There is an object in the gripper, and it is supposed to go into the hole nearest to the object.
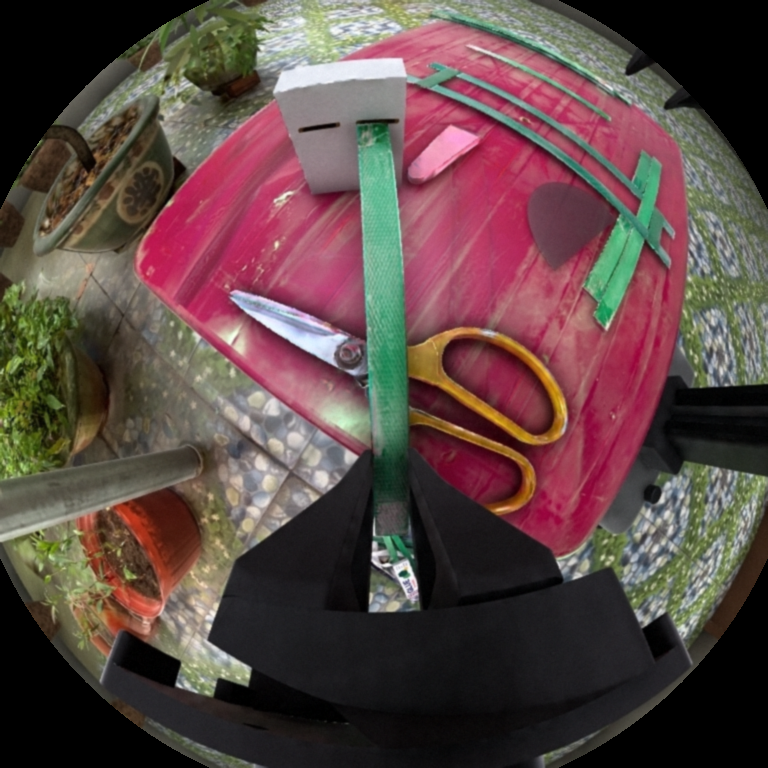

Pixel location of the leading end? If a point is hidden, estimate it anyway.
[372, 124]
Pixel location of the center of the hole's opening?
[377, 121]
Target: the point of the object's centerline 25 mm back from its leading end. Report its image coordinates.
[374, 157]
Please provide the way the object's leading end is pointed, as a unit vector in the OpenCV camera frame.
[-0.05, -1.00, -0.08]
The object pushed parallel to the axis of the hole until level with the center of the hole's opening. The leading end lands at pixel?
[372, 122]
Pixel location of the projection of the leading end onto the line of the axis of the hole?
[377, 123]
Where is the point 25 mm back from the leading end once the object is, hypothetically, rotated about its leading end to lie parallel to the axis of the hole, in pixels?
[373, 153]
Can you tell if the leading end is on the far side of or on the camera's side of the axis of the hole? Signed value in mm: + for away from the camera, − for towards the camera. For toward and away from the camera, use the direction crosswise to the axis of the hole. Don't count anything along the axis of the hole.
0
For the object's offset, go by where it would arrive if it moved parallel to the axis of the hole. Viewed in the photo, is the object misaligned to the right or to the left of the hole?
Left
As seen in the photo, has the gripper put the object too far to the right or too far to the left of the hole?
It has put it too far to the left.
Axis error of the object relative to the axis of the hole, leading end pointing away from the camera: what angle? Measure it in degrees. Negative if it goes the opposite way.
-7
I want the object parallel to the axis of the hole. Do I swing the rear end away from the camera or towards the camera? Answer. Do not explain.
towards
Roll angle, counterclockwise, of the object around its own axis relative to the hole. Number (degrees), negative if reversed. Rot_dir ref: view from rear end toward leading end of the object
-1
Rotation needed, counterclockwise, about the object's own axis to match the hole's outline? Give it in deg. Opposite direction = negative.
1
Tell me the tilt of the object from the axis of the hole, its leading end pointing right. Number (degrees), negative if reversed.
0
